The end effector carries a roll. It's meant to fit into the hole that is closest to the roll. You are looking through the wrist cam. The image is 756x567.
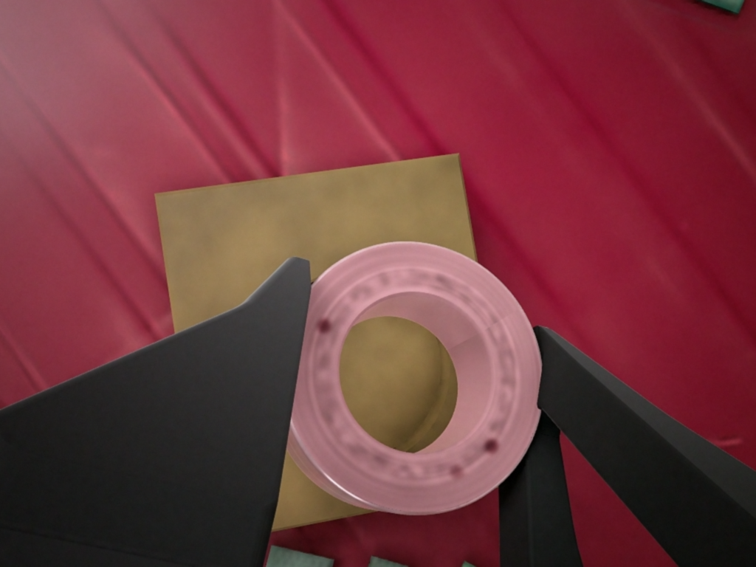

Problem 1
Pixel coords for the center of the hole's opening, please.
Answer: (353, 368)

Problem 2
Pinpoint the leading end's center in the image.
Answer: (390, 385)

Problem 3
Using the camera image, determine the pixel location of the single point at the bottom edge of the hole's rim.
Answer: (353, 467)

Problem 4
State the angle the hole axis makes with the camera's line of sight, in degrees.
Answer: 5°

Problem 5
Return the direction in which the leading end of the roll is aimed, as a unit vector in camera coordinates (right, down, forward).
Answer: [-0.24, 0.25, 0.94]

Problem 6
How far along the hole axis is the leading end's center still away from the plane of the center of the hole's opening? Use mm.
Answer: Unclear when looking along the axis: roughly 28 to 45 mm. A side view would help.

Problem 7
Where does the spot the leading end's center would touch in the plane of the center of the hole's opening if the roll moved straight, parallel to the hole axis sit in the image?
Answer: (369, 375)

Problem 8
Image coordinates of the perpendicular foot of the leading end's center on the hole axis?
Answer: (371, 375)

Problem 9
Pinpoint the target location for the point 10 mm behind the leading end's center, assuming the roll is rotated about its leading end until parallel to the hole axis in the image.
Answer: (399, 388)

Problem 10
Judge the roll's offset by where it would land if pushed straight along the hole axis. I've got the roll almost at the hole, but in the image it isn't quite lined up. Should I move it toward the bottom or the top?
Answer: top

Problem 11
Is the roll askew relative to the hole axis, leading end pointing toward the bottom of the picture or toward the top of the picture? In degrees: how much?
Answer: down, 10°

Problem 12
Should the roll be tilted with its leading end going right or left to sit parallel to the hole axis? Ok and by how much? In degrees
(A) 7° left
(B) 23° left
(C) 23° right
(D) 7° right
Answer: D

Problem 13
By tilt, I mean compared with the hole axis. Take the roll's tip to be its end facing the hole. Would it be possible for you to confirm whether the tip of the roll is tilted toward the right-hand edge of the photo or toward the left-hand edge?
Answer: It is tilted toward the left-hand edge.
